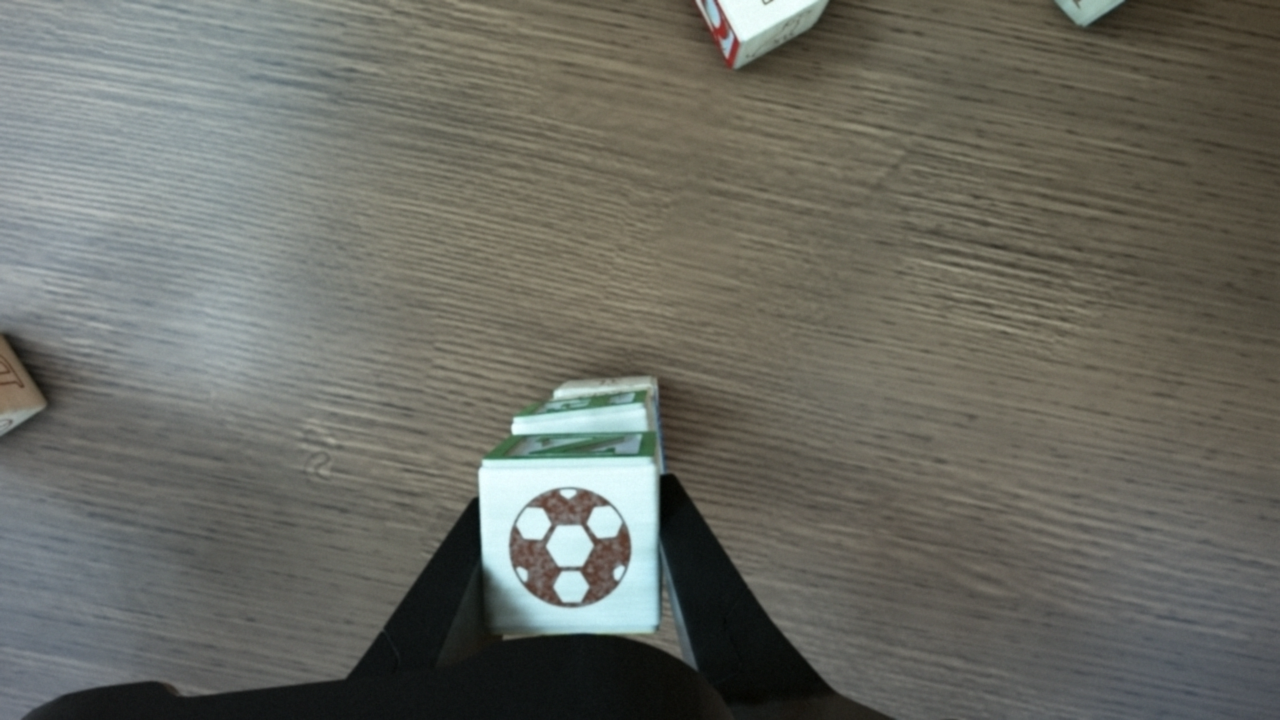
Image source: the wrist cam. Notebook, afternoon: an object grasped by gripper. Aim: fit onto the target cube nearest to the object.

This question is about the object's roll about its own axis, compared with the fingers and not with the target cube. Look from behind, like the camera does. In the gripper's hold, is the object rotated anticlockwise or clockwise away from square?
It's rotated clockwise by 6 degrees.
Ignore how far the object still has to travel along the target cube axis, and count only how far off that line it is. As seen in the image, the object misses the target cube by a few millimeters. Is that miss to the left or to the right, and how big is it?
To the right, 1 mm
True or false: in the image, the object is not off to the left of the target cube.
True
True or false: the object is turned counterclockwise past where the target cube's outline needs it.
False
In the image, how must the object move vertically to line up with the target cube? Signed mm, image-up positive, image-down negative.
+3 mm
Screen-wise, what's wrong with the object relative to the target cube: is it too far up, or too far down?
It's too far down on the screen.
